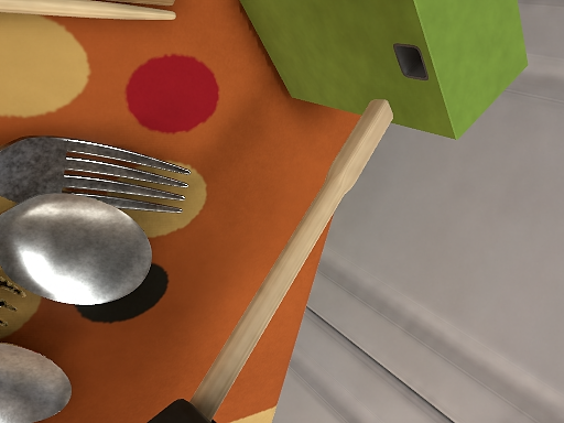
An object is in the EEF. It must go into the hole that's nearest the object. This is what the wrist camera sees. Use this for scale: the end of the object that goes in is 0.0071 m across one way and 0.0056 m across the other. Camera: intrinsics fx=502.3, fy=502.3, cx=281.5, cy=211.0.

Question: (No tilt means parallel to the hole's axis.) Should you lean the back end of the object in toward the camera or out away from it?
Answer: away
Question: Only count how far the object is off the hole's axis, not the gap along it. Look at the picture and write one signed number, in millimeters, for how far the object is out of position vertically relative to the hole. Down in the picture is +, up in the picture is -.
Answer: +4 mm
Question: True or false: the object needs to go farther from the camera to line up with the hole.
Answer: False
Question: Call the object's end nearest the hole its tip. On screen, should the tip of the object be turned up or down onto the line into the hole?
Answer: down
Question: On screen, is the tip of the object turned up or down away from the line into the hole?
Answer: up
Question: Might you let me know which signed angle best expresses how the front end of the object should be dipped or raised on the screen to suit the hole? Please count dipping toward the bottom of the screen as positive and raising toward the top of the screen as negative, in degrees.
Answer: +11°
